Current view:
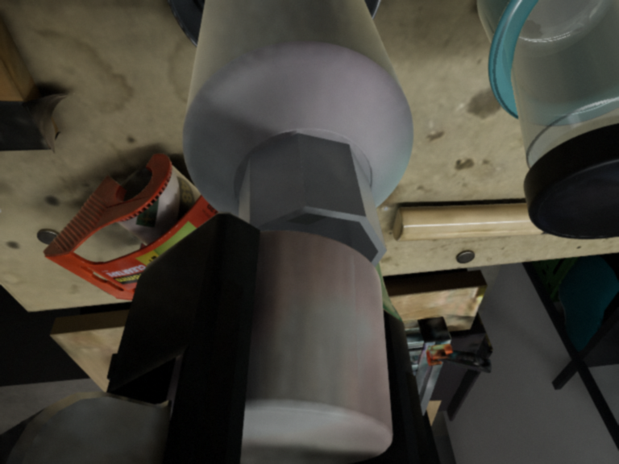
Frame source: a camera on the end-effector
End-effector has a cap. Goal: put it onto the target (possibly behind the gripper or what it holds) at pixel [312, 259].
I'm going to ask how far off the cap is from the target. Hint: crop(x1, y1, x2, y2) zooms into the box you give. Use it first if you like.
crop(150, 114, 500, 464)
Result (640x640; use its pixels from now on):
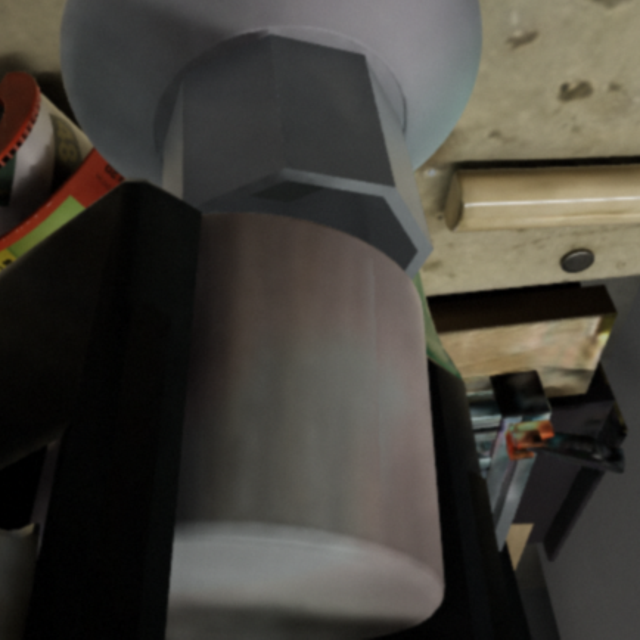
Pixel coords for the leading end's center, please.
[252, 316]
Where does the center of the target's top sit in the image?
[297, 265]
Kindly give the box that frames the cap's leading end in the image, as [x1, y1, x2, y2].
[82, 210, 421, 393]
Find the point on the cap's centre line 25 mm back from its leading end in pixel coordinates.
[231, 596]
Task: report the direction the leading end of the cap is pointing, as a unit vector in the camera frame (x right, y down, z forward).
[0.04, -0.78, 0.63]
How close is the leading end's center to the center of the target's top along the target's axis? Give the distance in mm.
4 mm
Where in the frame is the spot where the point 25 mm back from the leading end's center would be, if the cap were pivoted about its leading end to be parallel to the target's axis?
[271, 590]
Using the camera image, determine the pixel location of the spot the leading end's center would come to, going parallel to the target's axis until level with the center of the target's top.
[250, 279]
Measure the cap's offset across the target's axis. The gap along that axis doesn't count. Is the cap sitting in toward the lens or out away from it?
out
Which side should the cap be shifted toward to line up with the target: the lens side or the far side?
the lens side
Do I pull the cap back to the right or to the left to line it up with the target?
right
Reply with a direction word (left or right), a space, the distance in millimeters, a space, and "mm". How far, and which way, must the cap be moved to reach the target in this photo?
right 5 mm
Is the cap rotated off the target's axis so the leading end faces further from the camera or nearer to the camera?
nearer
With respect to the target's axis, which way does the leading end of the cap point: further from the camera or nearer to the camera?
nearer
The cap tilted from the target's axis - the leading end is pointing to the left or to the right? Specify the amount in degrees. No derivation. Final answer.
right, 7.2°
